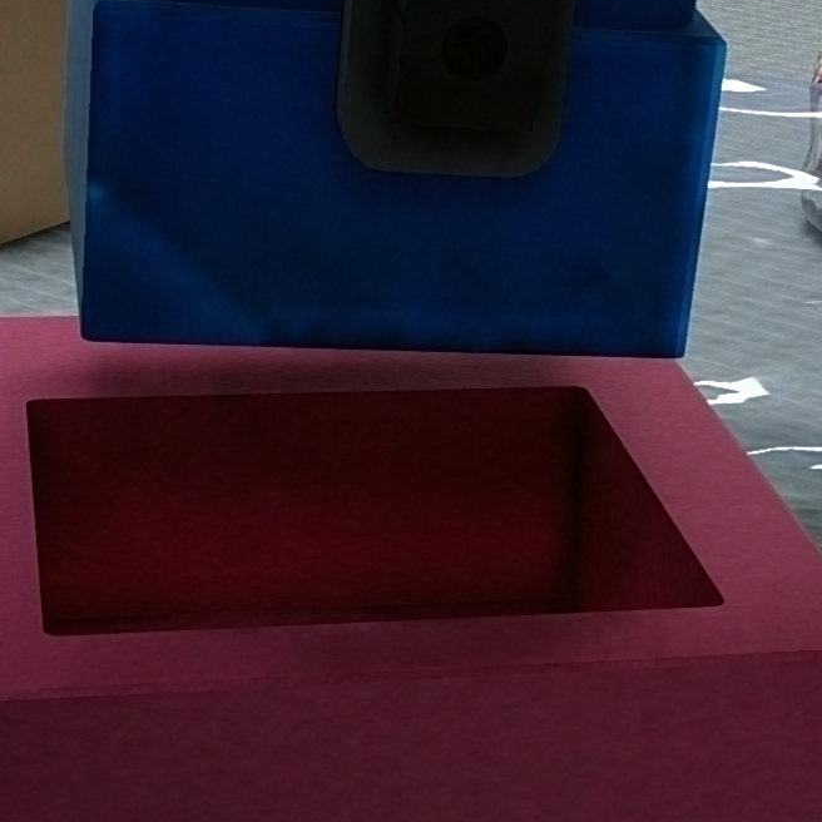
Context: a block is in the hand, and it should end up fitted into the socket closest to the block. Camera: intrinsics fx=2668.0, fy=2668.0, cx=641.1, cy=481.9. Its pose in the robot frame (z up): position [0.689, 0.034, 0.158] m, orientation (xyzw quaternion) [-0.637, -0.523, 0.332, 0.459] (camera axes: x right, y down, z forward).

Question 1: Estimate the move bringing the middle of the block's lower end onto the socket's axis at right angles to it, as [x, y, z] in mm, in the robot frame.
[25.4, -3.6, 0.0]

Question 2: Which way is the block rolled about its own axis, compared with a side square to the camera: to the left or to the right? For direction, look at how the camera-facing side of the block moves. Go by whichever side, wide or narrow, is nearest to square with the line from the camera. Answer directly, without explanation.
Right

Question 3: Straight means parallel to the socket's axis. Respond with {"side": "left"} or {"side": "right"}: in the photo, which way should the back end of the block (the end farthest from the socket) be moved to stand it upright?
{"side": "left"}

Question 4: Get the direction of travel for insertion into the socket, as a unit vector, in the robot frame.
[0.00, 0.00, -1.00]

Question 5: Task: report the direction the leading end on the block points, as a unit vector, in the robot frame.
[-0.07, -0.05, -1.00]

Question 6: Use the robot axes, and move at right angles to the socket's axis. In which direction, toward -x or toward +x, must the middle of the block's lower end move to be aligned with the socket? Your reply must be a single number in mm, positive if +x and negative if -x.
+25

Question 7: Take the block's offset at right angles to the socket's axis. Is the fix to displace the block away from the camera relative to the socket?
No

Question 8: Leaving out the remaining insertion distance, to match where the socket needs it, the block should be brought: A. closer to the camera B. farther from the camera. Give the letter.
A

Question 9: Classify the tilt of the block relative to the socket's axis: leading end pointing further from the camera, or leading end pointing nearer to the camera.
Further

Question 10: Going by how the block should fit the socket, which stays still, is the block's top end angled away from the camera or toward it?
The top end is angled 4 degrees toward the camera.

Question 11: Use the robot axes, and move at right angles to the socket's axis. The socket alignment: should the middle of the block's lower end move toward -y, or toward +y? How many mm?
4 mm -y
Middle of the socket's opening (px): (350,494)
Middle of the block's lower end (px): (354,243)
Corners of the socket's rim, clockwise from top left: (25,399), (584,385), (728,606), (43,636)
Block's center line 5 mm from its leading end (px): (358,202)
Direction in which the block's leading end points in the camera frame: [-0.12, 0.90, 0.41]
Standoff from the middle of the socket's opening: 21 mm
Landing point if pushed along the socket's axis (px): (351,415)
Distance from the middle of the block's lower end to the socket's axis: 26 mm
